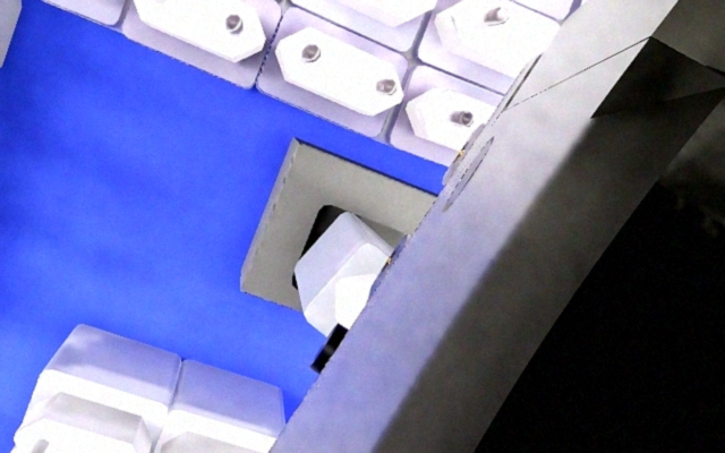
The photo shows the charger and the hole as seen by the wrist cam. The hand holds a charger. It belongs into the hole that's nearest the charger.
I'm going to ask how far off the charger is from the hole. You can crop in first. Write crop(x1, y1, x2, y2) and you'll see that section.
crop(200, 110, 510, 420)
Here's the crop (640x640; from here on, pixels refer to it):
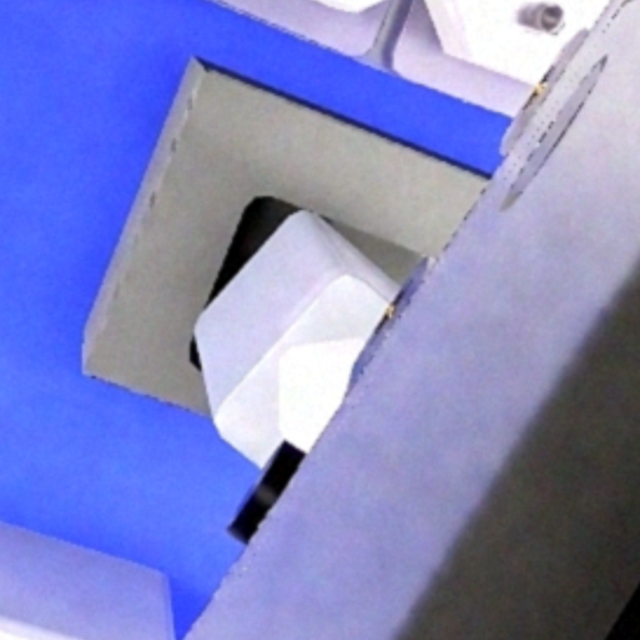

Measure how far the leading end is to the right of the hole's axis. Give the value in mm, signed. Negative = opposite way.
-2.0

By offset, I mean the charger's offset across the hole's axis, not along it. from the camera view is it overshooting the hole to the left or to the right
to the left

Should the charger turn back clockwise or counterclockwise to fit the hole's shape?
counterclockwise

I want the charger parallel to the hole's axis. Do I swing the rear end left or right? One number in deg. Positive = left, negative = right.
-0.2

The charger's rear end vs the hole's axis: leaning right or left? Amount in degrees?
Left, 0.2°

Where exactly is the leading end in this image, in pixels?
[339, 346]

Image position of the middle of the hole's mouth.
[343, 324]

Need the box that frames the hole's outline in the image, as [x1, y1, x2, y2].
[181, 188, 501, 452]

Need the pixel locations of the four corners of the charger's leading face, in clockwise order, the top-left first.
[301, 200], [488, 363], [376, 486], [185, 329]

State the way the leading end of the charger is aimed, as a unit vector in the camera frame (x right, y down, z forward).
[-0.15, -0.20, 0.97]

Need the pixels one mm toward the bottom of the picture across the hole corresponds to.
6.4

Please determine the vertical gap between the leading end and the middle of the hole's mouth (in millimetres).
9.5 mm

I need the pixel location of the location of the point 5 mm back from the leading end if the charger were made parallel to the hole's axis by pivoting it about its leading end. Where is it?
[345, 355]

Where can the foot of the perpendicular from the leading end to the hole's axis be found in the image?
[353, 339]

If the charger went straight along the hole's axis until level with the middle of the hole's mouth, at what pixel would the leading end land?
[330, 331]
